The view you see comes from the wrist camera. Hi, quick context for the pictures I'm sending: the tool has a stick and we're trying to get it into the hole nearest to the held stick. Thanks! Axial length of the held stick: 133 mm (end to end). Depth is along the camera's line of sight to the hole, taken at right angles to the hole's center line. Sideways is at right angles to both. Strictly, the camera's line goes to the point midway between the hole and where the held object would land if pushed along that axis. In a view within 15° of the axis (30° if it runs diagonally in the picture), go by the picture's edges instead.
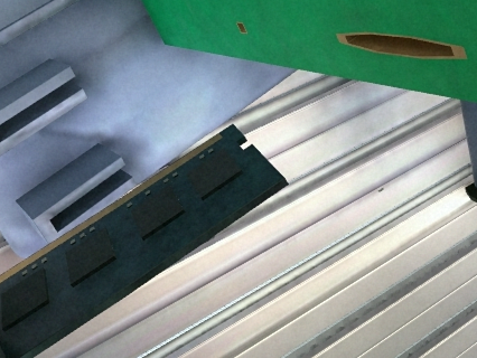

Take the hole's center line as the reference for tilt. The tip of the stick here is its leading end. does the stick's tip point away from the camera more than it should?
no

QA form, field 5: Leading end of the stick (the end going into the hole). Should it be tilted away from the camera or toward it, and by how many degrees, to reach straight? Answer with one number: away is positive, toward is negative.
14°

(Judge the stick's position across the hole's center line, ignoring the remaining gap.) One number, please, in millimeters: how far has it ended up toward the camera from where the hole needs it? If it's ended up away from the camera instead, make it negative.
-2.5 mm

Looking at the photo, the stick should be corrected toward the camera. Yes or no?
Yes

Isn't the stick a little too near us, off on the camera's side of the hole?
No
